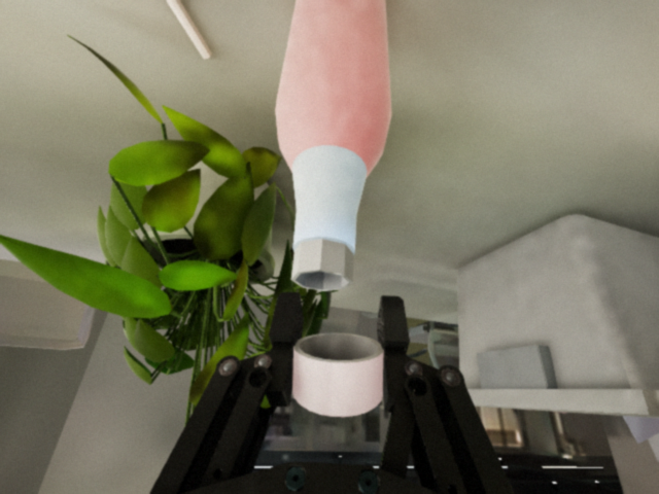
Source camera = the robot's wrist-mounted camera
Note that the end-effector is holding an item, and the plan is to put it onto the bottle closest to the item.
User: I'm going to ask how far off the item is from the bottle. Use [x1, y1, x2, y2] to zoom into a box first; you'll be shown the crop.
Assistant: [210, 220, 450, 460]
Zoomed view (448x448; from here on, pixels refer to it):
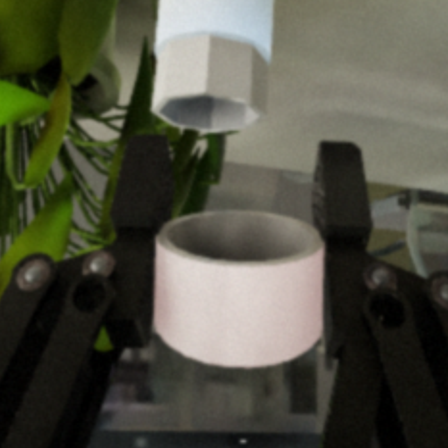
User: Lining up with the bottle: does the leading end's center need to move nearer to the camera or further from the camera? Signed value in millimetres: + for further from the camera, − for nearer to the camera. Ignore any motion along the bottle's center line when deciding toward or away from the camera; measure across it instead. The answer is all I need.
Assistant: 9.1
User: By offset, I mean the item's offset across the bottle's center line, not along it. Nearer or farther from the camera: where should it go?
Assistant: farther
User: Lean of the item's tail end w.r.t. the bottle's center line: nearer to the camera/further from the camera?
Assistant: further
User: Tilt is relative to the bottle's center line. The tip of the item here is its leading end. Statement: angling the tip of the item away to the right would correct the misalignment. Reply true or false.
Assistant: true
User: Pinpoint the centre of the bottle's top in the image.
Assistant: (209,114)
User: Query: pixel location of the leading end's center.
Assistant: (239,234)
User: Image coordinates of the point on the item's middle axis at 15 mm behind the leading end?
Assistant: (238,317)
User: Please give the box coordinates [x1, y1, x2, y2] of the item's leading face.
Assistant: [155, 210, 324, 266]
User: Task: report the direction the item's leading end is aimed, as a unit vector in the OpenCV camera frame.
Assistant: [0.02, -1.00, 0.00]
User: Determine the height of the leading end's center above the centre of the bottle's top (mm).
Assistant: 25.6 mm
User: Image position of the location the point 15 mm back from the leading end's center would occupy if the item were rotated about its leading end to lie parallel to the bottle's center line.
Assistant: (236,327)
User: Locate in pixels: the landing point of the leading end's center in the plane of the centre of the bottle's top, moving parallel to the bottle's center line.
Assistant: (245,100)
